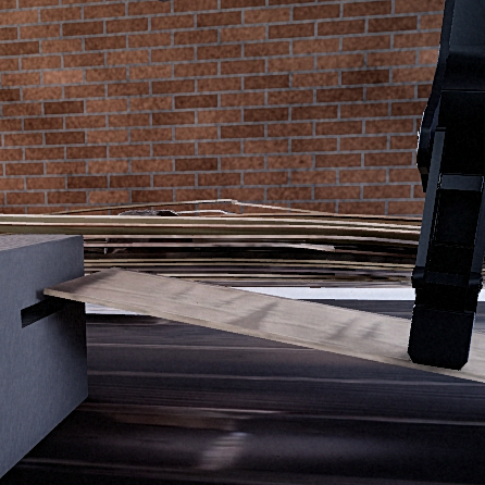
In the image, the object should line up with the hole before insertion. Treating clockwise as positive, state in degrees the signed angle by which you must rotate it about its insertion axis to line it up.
+3°
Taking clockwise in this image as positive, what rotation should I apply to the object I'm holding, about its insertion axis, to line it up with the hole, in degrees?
+3°
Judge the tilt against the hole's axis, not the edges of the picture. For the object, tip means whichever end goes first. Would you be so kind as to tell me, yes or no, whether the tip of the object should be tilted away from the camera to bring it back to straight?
No
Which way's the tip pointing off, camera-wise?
Away from the camera.
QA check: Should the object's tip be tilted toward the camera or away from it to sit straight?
The tip should be tilted 10° toward the camera.
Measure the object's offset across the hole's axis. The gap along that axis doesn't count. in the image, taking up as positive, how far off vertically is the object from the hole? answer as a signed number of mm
+11.7 mm
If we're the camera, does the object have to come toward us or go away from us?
toward us
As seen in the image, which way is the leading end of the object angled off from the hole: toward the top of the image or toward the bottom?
top
